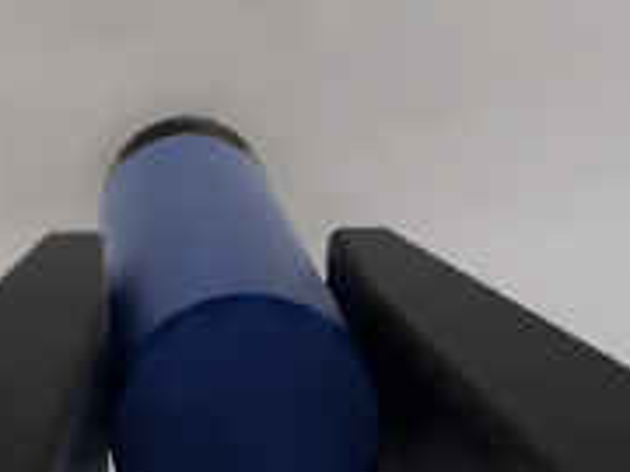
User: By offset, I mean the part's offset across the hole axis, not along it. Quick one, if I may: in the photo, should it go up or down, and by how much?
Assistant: Down, 2.9 mm
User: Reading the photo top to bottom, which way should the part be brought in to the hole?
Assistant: Toward the bottom
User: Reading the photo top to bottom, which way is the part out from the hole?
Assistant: Toward the top
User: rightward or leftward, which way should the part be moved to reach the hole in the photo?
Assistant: rightward
